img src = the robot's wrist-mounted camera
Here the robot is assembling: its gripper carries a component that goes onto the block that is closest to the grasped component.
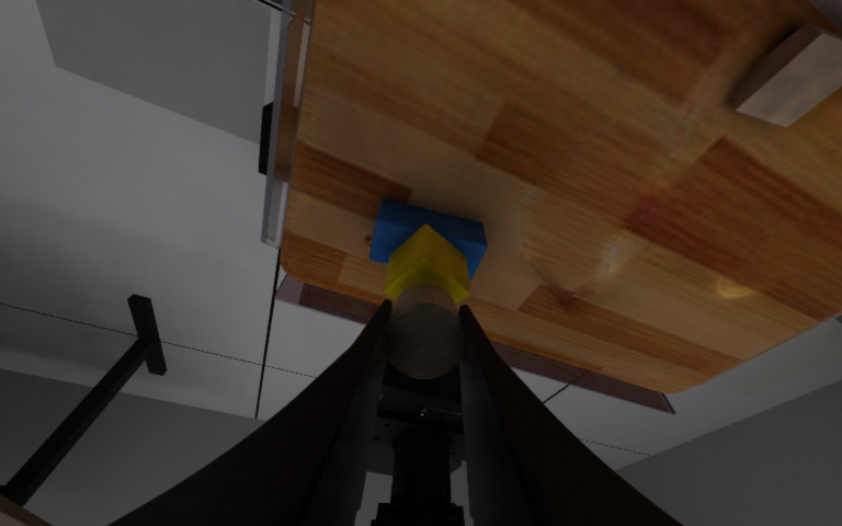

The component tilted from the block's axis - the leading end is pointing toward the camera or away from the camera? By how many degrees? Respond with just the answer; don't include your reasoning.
away, 29°
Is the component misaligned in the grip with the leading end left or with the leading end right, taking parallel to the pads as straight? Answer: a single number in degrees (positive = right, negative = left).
0
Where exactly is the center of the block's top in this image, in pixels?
(426, 293)
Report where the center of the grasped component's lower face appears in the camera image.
(424, 315)
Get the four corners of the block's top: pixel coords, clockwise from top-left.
(381, 292), (424, 258), (472, 294), (428, 323)
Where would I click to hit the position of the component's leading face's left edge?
(391, 314)
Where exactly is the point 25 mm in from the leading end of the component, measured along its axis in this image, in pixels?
(424, 337)
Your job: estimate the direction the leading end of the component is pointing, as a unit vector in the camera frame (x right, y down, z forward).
[0.02, -0.18, 0.98]
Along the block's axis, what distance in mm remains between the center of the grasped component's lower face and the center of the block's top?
14.0 mm
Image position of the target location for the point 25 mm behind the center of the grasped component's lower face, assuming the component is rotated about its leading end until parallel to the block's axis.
(423, 362)
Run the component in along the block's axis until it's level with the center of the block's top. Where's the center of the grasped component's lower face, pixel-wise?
(425, 293)
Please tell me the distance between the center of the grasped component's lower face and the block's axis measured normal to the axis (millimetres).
0.7 mm
